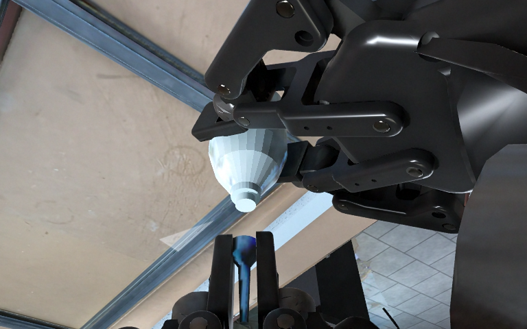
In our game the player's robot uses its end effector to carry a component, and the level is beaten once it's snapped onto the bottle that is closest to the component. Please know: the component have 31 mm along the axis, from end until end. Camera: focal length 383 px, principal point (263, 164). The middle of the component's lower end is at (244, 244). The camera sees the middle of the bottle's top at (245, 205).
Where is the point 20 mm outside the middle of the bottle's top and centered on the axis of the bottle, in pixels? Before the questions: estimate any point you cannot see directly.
(245, 244)

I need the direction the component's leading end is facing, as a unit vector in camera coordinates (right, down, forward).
[-0.02, -0.70, 0.72]

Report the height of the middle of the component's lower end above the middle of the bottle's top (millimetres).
19

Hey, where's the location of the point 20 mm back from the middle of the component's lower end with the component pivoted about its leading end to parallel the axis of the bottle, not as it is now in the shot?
(243, 291)

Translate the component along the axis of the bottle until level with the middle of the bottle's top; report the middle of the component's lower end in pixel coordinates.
(244, 208)

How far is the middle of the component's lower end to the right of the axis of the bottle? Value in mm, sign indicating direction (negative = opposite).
0

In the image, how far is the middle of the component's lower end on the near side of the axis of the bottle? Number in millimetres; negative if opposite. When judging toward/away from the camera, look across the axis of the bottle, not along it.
-2

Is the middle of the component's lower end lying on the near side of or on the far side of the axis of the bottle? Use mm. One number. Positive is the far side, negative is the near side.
2
